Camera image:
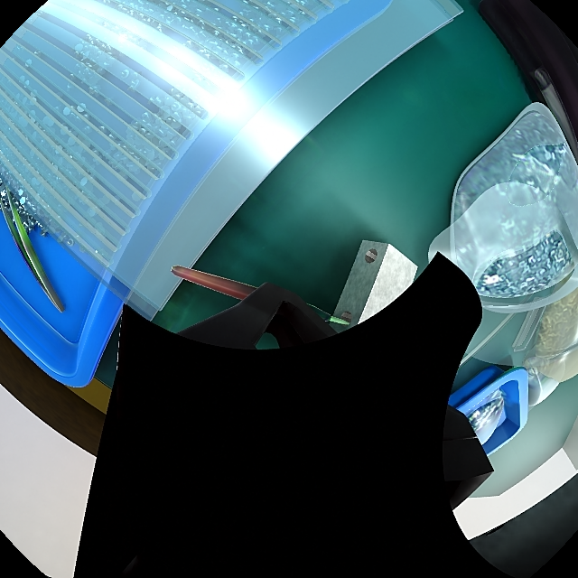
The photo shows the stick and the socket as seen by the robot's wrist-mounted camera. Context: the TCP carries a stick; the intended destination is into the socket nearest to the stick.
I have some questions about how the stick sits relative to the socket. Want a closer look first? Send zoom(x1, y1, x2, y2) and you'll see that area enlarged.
zoom(300, 280, 400, 380)
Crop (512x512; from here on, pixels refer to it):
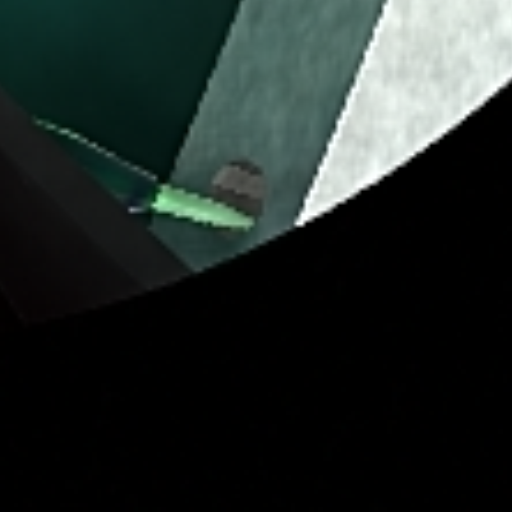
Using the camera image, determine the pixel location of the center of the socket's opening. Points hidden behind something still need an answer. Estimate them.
(235, 198)
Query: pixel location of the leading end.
(248, 222)
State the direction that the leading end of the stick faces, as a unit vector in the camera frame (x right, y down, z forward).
[0.81, 0.28, 0.51]
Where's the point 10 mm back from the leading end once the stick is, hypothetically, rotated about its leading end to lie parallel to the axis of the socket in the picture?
(175, 199)
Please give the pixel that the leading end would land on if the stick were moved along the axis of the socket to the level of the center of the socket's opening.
(265, 228)
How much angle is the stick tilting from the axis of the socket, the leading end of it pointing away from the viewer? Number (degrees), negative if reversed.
-3
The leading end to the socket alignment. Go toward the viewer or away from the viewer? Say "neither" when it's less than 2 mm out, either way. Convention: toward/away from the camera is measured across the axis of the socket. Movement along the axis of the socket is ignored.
Away
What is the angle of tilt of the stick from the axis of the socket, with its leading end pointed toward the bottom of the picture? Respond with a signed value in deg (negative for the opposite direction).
-1
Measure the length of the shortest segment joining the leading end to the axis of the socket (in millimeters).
5.1 mm
